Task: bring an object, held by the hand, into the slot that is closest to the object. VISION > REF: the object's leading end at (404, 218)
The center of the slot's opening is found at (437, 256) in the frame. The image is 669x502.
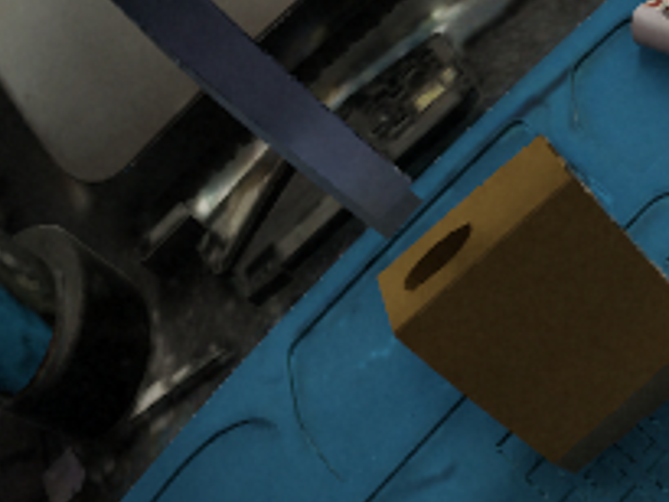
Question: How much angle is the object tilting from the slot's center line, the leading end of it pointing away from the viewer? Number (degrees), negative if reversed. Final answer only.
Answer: +3
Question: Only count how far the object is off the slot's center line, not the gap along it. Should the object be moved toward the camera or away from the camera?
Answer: away from the camera
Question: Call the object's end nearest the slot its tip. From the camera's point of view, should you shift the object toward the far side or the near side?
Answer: The far side
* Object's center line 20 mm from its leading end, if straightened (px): (311, 119)
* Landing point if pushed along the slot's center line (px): (446, 260)
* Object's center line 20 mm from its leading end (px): (303, 132)
